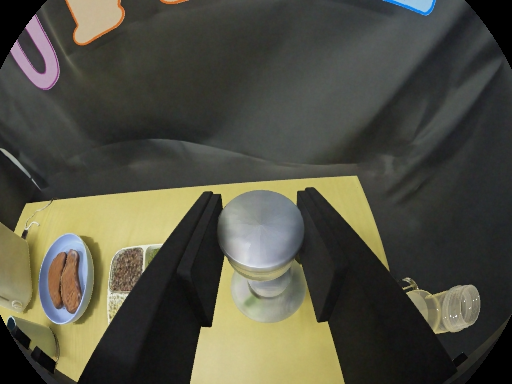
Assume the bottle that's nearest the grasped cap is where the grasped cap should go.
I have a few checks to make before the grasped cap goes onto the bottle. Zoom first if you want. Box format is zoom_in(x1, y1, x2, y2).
zoom_in(200, 200, 340, 340)
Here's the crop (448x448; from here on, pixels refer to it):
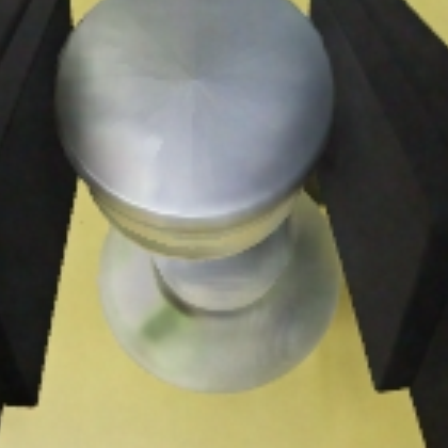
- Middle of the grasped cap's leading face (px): (195, 153)
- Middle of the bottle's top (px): (221, 224)
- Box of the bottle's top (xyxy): [145, 153, 297, 298]
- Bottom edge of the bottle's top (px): (223, 299)
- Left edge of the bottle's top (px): (144, 225)
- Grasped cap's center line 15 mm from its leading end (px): (195, 108)
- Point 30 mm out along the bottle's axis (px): (223, 171)
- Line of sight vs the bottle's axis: 13 deg
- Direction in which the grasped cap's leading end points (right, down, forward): [0.03, 0.58, 0.82]
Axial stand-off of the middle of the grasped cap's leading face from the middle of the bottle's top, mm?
Can't tell exactly when looking along the axis: probably 30 to 42 mm. A side view would settle it.
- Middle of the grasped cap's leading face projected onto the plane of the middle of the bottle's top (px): (200, 214)
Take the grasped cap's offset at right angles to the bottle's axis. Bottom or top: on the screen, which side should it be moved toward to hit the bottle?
bottom
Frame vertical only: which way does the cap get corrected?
Toward the bottom
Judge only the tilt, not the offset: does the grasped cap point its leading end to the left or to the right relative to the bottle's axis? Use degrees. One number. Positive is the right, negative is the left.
-1
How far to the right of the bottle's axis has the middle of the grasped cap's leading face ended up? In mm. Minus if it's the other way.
-3.6
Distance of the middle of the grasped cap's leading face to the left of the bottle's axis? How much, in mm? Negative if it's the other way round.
+3.6
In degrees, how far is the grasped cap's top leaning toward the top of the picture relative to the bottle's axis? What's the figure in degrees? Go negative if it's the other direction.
-1
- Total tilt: 2 deg
